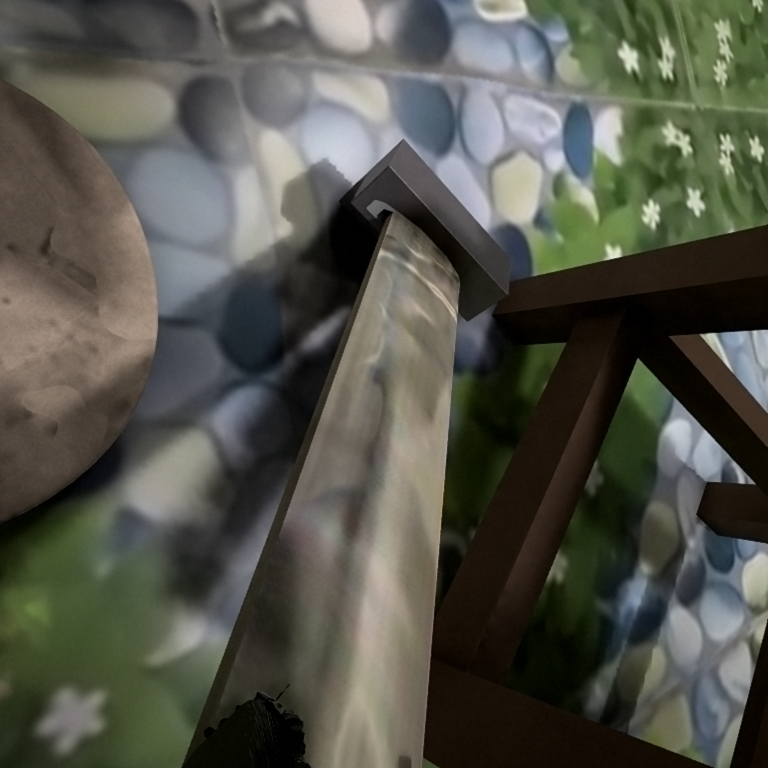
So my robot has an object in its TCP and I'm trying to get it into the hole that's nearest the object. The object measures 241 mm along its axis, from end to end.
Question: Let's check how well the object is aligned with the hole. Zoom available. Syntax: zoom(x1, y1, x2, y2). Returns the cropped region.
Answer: zoom(210, 180, 580, 550)
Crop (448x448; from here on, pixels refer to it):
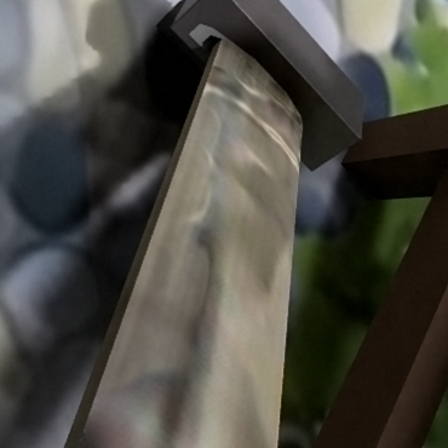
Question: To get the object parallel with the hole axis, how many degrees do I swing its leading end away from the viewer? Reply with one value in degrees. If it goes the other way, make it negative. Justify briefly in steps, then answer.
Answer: Leading end at [262, 83]
50 mm back along its center line: [251, 142]
If it were straight, that would be at [241, 151]
The difference has a component of 11.1 px toward the viewer
At about 2.57 px/mm, that's 11.1 / 2.57 = 4.3 mm
Its tail end leans asin(4.3 / 50) = 5° that way, so its leading end points away from the viewer
Answer: -5
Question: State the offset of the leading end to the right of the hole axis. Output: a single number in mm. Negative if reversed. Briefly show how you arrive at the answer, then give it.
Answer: Leading end at [262, 83], hole at [252, 79]
Gap along the axis ≈ 0.6 mm
Pushed straight in, it lands at [262, 82]
Its miss has a component of 11.0 px to the right
Scale that way ≈ 2.58 px/mm
Offset = 11.0 / 2.58 = 4.3 mm
Answer: 4.3
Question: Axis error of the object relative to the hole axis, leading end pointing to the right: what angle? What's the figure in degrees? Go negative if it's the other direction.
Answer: -2
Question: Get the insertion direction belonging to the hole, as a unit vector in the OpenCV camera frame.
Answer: [0.20, -0.63, 0.75]
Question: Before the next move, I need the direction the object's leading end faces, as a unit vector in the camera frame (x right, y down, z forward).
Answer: [0.14, -0.58, 0.80]
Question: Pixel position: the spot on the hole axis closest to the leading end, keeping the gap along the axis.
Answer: [252, 80]
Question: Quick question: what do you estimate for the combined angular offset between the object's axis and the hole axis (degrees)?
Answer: 5
